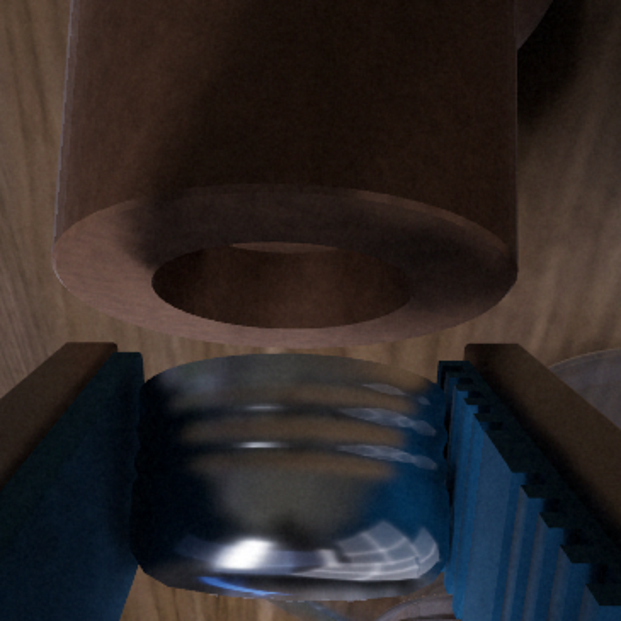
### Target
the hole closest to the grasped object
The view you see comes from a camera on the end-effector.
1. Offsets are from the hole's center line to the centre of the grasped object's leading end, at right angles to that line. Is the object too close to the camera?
Yes.

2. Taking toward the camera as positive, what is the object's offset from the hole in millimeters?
16.1 mm

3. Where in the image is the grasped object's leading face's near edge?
(295, 353)

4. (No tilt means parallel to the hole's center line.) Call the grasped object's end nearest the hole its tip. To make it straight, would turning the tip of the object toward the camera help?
Yes

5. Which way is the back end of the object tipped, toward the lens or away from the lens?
Toward the lens

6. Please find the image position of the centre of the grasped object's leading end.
(291, 406)

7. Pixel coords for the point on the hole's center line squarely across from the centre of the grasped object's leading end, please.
(277, 426)

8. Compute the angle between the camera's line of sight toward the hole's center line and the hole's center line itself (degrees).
71 deg

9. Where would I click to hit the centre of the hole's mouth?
(281, 293)

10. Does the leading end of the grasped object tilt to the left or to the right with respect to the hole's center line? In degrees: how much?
0 deg

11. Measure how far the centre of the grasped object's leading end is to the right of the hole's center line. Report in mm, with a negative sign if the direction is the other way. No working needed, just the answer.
1.7

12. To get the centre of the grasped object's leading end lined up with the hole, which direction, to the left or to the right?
left

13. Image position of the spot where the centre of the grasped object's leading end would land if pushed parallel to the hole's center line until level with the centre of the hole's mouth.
(297, 247)

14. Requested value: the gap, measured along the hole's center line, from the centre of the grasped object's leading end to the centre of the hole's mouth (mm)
18.4 mm

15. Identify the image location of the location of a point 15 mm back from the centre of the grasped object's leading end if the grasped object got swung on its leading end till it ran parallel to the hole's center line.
(287, 542)

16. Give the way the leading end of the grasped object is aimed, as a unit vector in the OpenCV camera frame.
[0.04, -0.97, 0.23]
